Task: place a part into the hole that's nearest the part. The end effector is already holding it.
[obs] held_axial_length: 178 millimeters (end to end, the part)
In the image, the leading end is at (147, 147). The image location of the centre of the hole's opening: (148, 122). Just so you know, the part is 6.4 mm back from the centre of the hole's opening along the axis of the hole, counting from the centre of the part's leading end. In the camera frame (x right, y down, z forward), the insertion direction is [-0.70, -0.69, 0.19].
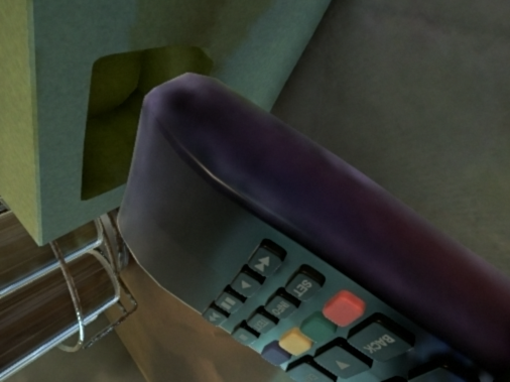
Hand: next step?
Tilt the part's back end 13° left and 9° to the near side, pivoting on its leading end. Move the part 3.5 mm right and 3.6 mm to the far side. Then guide it straight in.
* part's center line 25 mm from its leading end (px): (246, 215)
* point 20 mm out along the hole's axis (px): (206, 186)
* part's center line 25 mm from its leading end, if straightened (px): (225, 235)
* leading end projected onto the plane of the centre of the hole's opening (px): (128, 126)
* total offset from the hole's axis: 5.1 mm
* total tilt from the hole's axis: 16°
